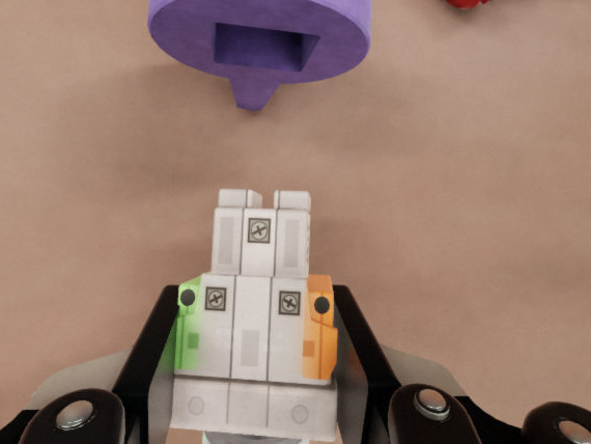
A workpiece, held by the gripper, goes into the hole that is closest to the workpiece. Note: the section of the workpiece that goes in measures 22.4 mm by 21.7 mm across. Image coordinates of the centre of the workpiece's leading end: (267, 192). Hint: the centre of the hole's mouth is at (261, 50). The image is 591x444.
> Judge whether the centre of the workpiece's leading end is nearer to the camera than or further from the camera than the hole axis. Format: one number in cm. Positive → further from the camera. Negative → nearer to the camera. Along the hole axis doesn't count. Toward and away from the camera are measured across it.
1.02

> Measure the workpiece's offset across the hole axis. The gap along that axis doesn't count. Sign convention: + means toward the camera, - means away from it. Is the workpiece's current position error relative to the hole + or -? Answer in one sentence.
The error is -.

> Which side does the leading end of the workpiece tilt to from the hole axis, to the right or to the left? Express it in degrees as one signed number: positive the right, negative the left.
0

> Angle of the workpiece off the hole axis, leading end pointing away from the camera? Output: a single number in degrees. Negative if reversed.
4

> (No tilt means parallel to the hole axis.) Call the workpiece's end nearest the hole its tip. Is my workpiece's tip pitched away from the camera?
Yes.

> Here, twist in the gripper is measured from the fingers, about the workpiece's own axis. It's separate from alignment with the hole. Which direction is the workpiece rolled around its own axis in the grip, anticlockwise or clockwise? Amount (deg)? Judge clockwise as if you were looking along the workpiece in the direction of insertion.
12° anticlockwise

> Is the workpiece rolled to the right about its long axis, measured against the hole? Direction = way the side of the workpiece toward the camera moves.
No

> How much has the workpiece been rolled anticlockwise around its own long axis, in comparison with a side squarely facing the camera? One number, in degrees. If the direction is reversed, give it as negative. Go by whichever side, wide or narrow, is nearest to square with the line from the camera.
9
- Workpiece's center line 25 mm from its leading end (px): (263, 288)
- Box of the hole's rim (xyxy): [208, 21, 321, 72]
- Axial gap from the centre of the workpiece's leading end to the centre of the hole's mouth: 3.32 cm
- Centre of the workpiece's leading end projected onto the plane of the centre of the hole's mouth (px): (273, 67)
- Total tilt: 4°
